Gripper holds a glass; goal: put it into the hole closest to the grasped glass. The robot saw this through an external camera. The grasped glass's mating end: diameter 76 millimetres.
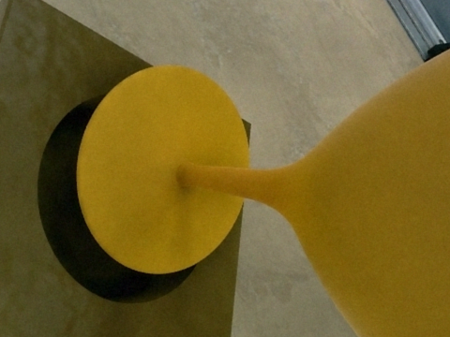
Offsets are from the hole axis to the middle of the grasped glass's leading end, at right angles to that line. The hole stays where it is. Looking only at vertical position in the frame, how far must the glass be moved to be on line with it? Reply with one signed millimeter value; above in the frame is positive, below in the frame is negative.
-5.9 mm
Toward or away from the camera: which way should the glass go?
Toward the camera
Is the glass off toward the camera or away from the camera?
away from the camera
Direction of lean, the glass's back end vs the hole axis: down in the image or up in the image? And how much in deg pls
down, 13°
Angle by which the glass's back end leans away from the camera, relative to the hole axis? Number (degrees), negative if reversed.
-7
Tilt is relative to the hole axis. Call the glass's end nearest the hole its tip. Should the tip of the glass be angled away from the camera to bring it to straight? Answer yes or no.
no
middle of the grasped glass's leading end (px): (172, 171)
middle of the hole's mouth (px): (138, 195)
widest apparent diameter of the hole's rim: 212 px
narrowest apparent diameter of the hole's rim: 172 px
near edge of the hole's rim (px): (40, 218)
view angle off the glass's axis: 36°
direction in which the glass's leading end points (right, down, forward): [-0.59, -0.12, 0.80]
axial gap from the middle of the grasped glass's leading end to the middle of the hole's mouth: 12.6 mm
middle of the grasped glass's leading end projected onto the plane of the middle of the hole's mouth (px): (151, 176)
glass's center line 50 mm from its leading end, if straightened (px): (287, 144)
